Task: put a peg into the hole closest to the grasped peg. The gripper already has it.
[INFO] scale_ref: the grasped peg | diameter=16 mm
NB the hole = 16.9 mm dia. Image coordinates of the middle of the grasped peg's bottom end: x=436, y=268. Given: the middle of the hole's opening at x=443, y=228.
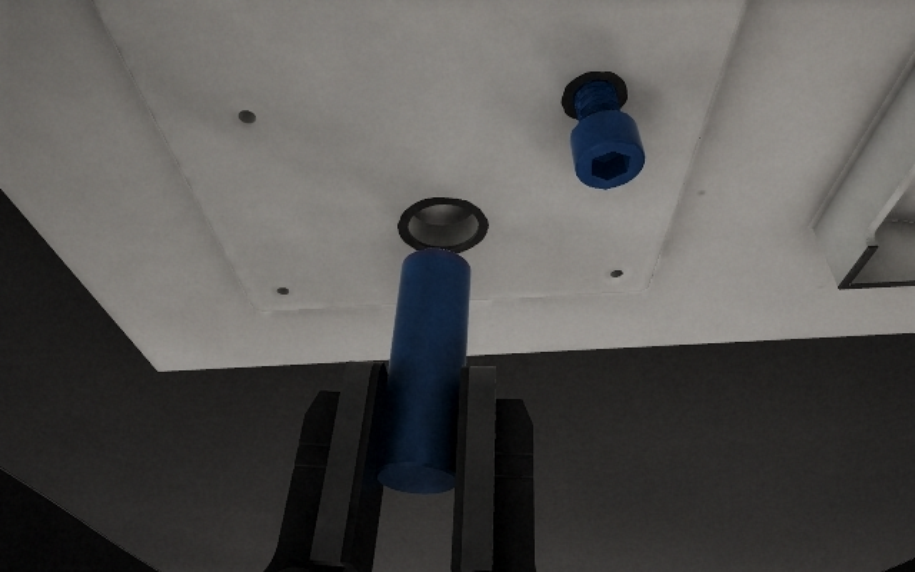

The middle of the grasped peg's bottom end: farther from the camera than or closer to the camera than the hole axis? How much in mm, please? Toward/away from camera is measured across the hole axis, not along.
closer, 2 mm

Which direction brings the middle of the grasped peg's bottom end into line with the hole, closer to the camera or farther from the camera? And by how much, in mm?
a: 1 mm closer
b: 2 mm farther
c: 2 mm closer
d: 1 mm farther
b

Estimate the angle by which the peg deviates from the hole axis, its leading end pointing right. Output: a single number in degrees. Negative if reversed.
5

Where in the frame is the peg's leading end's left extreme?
x=401, y=267

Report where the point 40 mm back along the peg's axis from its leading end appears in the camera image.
x=421, y=432

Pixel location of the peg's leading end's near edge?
x=435, y=246

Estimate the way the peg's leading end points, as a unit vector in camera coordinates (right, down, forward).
[0.06, -0.81, 0.58]

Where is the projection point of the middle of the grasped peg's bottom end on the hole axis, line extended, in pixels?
x=444, y=272

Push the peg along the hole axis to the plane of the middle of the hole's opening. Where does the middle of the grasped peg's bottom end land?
x=435, y=223

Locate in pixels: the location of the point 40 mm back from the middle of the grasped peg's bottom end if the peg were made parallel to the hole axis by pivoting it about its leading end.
x=440, y=433
